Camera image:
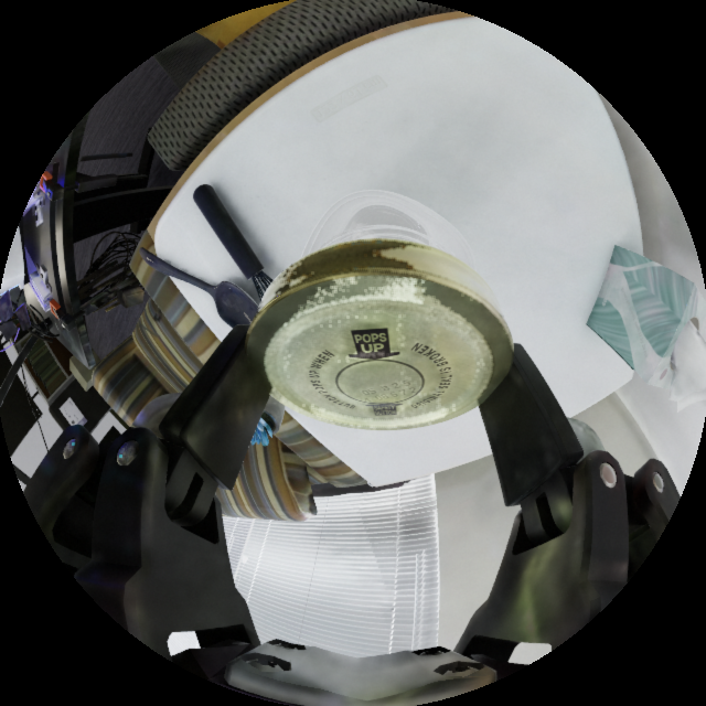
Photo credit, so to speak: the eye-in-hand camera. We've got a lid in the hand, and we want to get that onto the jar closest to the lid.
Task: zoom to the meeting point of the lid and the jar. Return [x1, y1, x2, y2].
[170, 180, 600, 610]
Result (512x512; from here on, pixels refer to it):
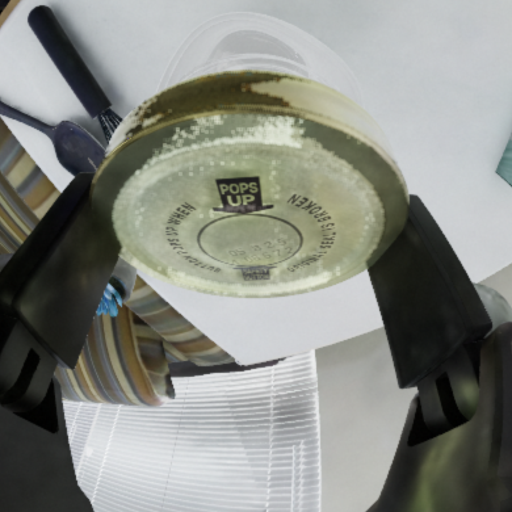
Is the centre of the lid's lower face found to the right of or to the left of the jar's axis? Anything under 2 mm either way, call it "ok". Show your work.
Leading end at (249, 204), jar at (255, 176)
Gap along the axis ≈ 13.1 mm
Pushed straight on, it lands at (250, 176)
Its miss has a component of 5.1 px to the left
Scale that way ≈ 3.82 px/mm
Offset = 5.1 / 3.82 = 1.3 mm
Answer: ok
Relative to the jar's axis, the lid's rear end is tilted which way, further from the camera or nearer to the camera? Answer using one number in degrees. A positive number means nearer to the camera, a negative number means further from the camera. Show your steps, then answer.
Leading end at (249, 204)
10 mm back along its center line: (248, 243)
If it were straight, that would be at (248, 232)
The difference has a component of 12.5 px further from the camera
At about 3.83 px/mm, that's 12.5 / 3.83 = 3.3 mm
Its rear end leans asin(3.3 / 10) = 19° that way, so its leading end points nearer to the camera
Answer: -19
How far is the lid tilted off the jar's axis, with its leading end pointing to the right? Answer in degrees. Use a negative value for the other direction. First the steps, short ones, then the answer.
Leading end at (249, 204)
10 mm back along its center line: (248, 243)
If it were straight, that would be at (248, 232)
The difference has a component of 0.5 px to the right
At about 4.99 px/mm, that's 0.5 / 4.99 = 0.1 mm
Its rear end leans asin(0.1 / 10) = 1° that way, so its leading end points to the left
Answer: -1
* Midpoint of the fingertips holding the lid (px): (248, 199)
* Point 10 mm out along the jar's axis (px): (255, 197)
